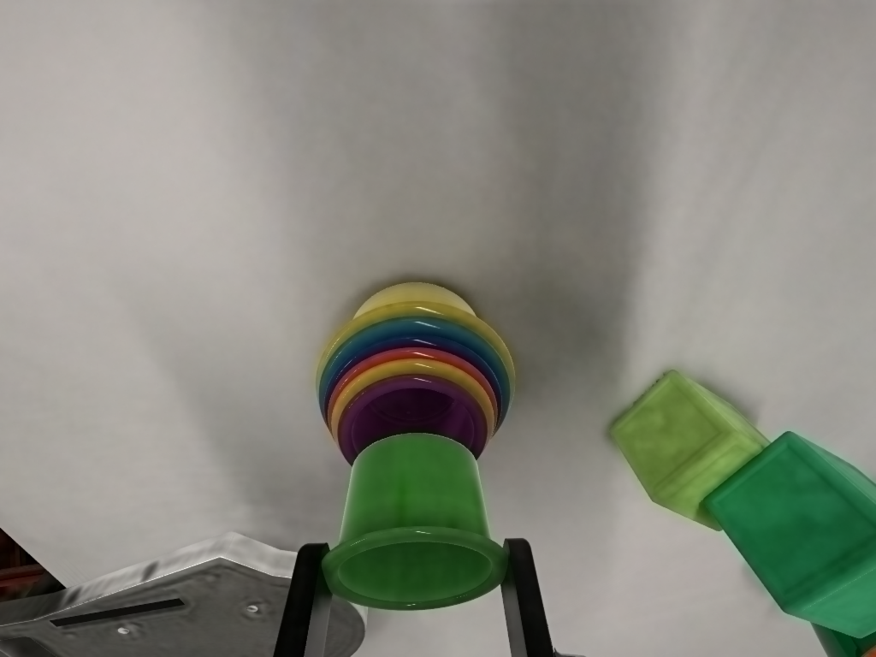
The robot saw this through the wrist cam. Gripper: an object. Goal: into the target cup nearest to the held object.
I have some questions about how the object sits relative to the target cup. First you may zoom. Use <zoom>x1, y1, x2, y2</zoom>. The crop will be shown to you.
<zoom>310, 320, 620, 630</zoom>
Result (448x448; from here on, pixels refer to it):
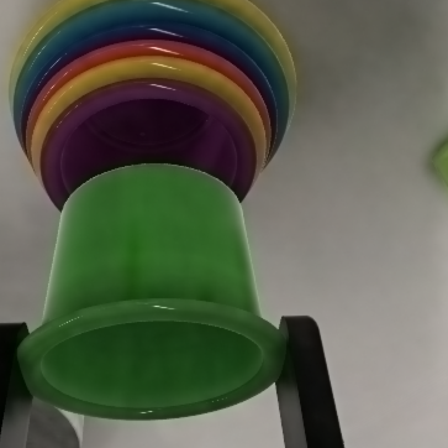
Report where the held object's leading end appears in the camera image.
[152, 212]
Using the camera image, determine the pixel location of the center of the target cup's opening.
[149, 172]
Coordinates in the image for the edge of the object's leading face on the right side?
[237, 210]
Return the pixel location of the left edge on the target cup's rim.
[57, 175]
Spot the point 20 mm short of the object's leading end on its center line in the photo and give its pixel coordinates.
[152, 291]
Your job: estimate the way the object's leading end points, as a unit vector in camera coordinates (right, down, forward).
[-0.05, -0.62, 0.78]
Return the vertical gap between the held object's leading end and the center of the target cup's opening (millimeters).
14 mm
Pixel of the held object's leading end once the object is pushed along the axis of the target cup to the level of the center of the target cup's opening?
[151, 172]
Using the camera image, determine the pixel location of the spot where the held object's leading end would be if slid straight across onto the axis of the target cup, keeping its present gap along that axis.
[150, 212]
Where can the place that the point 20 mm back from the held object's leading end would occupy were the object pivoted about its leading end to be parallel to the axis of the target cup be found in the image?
[153, 282]
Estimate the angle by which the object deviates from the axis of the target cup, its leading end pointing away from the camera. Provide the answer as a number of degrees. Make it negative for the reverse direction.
-10
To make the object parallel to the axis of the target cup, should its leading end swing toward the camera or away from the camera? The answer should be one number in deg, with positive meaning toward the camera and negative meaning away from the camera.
-10
